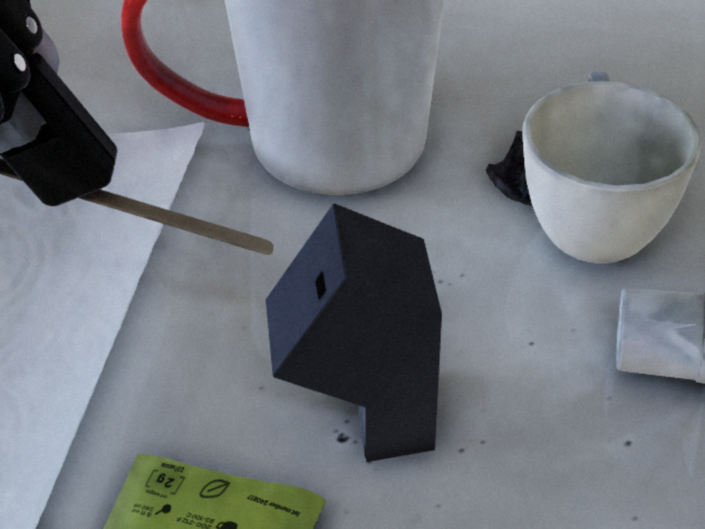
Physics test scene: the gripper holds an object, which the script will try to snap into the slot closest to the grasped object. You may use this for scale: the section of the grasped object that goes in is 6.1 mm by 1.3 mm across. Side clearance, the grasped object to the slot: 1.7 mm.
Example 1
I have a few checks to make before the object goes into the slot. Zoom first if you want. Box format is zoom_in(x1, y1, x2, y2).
zoom_in(160, 120, 390, 350)
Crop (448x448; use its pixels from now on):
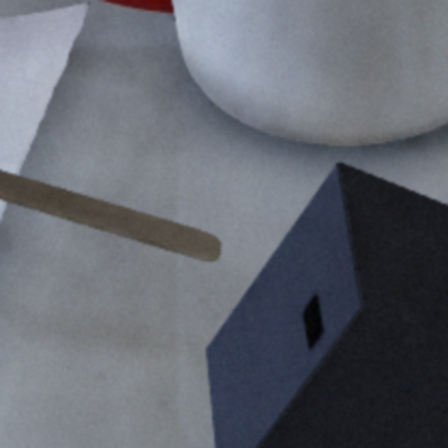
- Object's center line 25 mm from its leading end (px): (58, 201)
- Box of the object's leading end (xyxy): [218, 236, 222, 265]

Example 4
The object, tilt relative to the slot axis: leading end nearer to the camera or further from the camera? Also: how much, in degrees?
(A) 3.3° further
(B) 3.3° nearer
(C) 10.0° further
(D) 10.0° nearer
D

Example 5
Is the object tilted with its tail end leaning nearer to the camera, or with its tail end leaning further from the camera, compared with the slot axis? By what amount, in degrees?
Further, 10.0°

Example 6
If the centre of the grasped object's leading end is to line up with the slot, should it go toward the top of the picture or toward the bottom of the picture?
Down

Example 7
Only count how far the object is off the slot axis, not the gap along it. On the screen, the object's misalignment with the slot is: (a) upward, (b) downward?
(a) upward
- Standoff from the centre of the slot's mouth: 18 mm
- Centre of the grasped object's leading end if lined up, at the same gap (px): (207, 283)
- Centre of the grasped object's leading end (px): (220, 250)
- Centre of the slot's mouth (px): (313, 322)
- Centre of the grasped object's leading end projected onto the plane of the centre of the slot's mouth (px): (325, 289)
